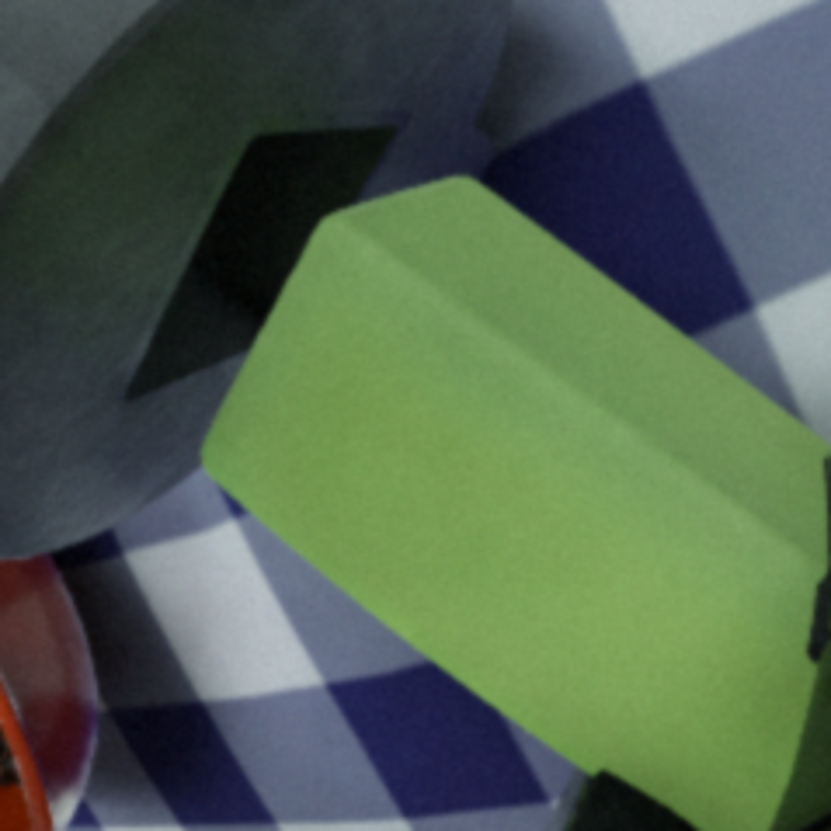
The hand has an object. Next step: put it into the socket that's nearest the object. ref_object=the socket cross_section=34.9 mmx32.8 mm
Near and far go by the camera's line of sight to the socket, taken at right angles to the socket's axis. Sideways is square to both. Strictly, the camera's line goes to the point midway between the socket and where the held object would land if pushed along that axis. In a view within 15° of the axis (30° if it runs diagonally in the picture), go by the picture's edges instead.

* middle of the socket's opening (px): (266, 256)
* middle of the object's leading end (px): (326, 301)
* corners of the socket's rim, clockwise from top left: (251, 136), (402, 120), (277, 336), (116, 408)
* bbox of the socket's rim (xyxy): [116, 120, 402, 408]
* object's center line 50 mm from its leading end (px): (715, 597)
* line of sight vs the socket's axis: 69.3°
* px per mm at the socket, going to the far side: 3.1
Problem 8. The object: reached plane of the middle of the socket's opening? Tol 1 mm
no
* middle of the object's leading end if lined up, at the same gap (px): (334, 312)
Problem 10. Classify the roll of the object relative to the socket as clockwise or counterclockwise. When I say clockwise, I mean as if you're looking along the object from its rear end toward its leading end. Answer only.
counterclockwise
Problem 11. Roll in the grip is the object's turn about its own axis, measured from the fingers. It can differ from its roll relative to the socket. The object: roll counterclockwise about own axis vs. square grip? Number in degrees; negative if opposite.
+1.0
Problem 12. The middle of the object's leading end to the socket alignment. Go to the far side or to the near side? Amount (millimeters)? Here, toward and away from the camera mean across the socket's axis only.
far side, 5.4 mm
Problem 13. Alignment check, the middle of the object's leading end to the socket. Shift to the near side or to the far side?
far side
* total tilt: 0.8°
